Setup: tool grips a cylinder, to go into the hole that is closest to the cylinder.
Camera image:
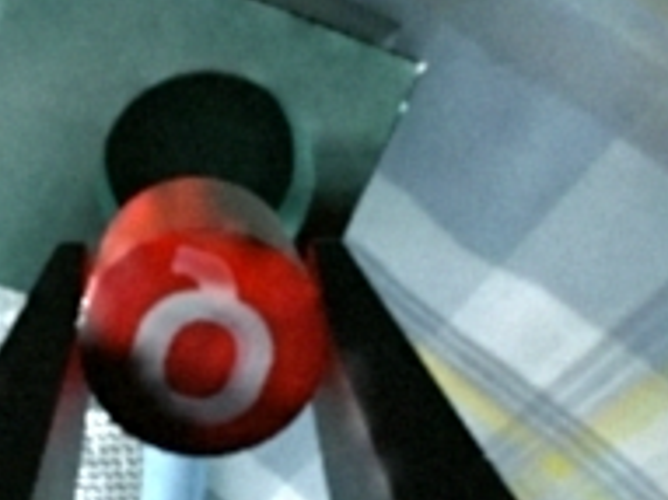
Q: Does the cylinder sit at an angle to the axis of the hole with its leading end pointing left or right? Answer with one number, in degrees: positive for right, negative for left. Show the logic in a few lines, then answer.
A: Leading end at (196, 272)
20 mm back along its center line: (200, 322)
If it were straight, that would be at (203, 321)
The difference has a component of 2.8 px left
At about 7.86 px/mm, that's 2.8 / 7.86 = 0.4 mm
Its back end leans asin(0.4 / 20) = 1° that way, so its leading end points right
=> 1

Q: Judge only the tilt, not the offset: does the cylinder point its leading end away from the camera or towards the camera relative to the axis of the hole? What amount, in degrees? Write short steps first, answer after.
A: If it were straight, the cylinder would be seen about 18° from end-on
It's seen about 19° from end-on
Its back end leans 19 - 18 = 1° away from the camera, so its leading end points towards the camera
=> towards, 1°

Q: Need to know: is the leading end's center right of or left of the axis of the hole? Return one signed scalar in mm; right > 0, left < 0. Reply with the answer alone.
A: -3.9

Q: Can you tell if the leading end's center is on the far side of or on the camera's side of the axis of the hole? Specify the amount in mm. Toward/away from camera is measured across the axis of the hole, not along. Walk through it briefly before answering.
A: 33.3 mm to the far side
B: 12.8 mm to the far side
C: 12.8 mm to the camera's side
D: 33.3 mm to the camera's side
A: Leading end at (196, 272), hole at (205, 180)
Gap along the axis ≈ 4.0 mm
Pushed straight in, it lands at (195, 264)
Its miss has a component of 80.7 px away from the camera
Scale that way ≈ 6.32 px/mm
Offset = 80.7 / 6.32 = 12.8 mm
=> B
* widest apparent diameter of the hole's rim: 217 px
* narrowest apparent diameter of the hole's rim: 210 px
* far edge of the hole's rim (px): (223, 281)
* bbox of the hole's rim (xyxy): [97, 70, 313, 282]
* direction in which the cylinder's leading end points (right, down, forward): [0.04, -0.29, 0.96]
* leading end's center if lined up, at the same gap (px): (206, 186)
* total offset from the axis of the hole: 13.3 mm
